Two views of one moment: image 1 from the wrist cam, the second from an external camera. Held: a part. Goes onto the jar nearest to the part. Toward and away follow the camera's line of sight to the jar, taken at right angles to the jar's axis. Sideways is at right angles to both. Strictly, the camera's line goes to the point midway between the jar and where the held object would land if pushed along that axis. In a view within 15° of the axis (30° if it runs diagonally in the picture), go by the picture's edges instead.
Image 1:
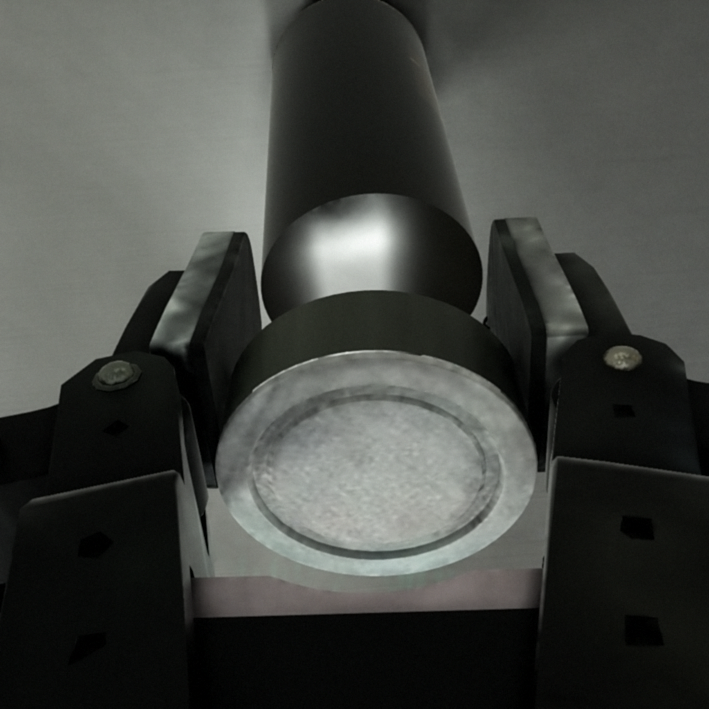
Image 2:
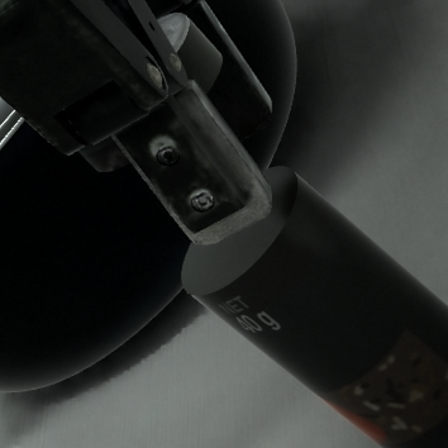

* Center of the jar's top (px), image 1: (372, 289)
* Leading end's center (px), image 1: (374, 411)
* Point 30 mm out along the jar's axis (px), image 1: (385, 413)
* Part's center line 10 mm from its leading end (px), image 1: (375, 464)
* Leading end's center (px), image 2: (156, 110)
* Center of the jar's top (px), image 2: (237, 229)
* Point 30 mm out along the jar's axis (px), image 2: (151, 157)
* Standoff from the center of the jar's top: 38 mm
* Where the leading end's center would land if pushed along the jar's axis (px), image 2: (265, 203)
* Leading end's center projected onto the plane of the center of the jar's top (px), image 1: (359, 247)
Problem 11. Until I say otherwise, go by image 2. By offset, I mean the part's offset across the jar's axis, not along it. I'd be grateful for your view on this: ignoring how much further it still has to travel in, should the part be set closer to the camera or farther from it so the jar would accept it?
farther
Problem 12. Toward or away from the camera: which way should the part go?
Away from the camera
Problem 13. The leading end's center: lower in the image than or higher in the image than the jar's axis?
Higher
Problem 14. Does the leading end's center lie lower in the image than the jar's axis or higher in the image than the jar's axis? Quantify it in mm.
Higher, 9 mm
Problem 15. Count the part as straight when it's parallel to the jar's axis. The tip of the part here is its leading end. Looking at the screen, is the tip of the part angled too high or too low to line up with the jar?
Too low
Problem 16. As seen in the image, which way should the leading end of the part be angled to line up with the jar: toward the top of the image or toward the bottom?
top
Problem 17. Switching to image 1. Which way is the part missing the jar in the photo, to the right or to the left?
It's missing it to the left.
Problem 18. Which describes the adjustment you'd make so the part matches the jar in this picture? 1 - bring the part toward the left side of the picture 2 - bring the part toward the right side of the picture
2
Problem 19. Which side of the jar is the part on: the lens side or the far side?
the lens side
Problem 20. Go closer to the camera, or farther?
Farther.
